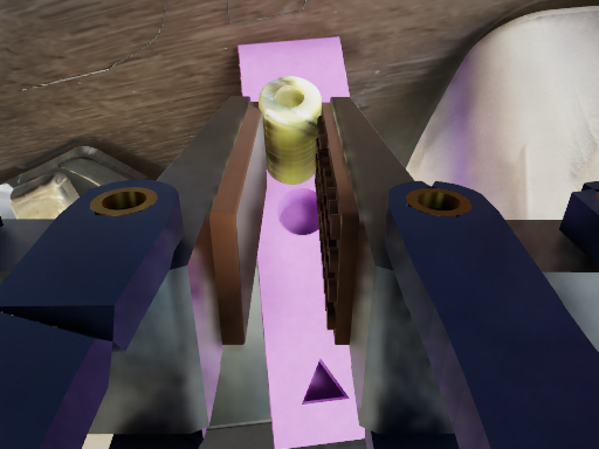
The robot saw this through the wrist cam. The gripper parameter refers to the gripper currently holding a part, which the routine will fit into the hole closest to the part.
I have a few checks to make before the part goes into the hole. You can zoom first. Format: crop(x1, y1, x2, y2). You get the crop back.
crop(200, 60, 410, 270)
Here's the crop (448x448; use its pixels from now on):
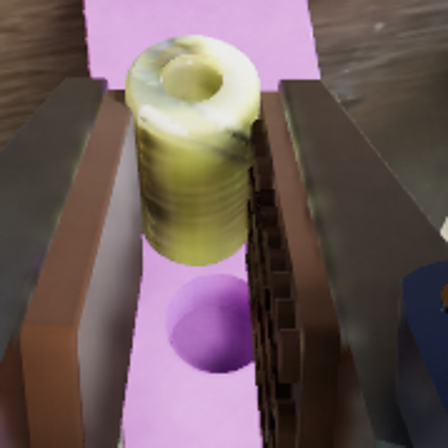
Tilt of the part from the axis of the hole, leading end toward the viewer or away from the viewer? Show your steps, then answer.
If it were straight, the part would be seen about 26° from end-on
It's seen about 37° from end-on
Its tail end leans 37 - 26 = 11° away from the viewer, so its leading end points toward the viewer
=> Toward
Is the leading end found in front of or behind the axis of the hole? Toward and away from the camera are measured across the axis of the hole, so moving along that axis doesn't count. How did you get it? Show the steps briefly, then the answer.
Leading end at (196, 223), hole at (218, 322)
Gap along the axis ≈ 38.3 mm
Pushed straight in, it lands at (196, 333)
Its miss has a component of 11.7 px toward the viewer
Scale that way ≈ 6.2 px/mm
Offset = 11.7 / 6.2 = 1.9 mm
=> In front
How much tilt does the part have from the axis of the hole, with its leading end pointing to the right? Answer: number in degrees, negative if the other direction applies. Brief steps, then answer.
Leading end at (196, 223)
20 mm back along its center line: (193, 99)
If it were straight, that would be at (196, 132)
The difference has a component of 4.4 px to the left
At about 10.48 px/mm, that's 4.4 / 10.48 = 0.4 mm
Its tail end leans asin(0.4 / 20) = 1° that way, so its leading end points to the right
=> +1
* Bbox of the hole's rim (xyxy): [165, 274, 270, 373]
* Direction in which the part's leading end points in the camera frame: [0.00, 0.49, 0.87]
